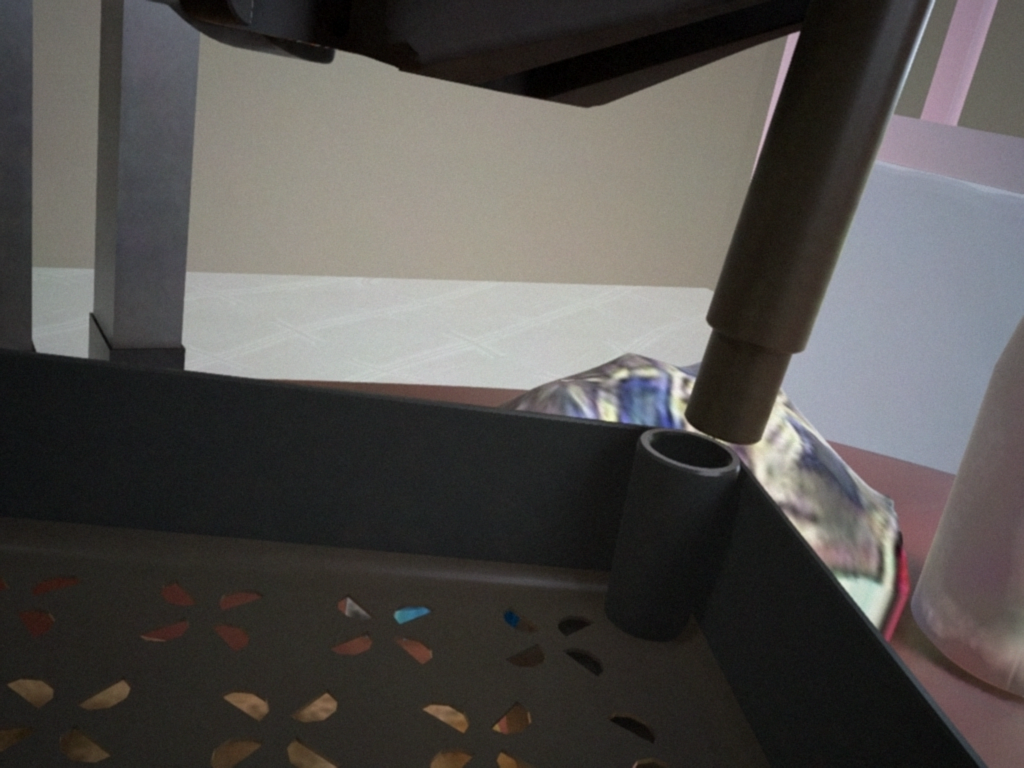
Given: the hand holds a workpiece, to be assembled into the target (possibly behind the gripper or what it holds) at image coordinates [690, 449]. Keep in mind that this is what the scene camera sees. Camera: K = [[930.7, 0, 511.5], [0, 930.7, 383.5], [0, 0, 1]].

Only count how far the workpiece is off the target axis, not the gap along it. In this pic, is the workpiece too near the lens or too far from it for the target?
Too far
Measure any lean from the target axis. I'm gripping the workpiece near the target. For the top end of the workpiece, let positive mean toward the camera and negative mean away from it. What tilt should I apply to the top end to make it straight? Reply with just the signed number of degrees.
2
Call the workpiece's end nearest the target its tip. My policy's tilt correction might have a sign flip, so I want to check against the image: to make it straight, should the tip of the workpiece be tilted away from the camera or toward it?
The tip should be tilted away from the camera.
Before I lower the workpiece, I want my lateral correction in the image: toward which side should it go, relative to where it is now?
The left.
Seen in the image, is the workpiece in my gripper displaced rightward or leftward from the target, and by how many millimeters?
Rightward, 4.2 mm
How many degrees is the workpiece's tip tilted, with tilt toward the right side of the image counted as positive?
-4°
